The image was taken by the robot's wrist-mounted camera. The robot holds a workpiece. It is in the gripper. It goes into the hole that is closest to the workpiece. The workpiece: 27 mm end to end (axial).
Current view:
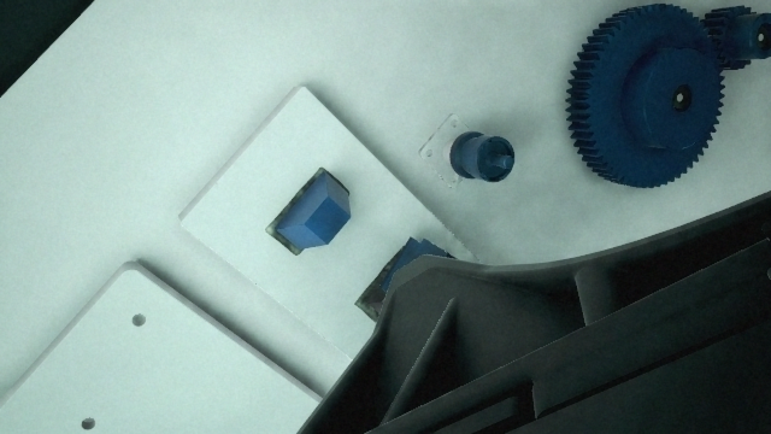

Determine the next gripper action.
Swing the workpiece's tail end 3 deg to the right, pivoting on its leading end. Shift the workpiece 2.0 mm to the left and 6.9 mm toward the bottom of the picture. Then push it straight in.
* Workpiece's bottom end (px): [406, 268]
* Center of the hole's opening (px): [396, 288]
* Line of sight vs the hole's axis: 29 deg
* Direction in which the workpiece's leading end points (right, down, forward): [-0.33, -0.22, 0.92]
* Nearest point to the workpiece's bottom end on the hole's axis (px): [400, 290]
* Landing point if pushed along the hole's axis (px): [402, 265]
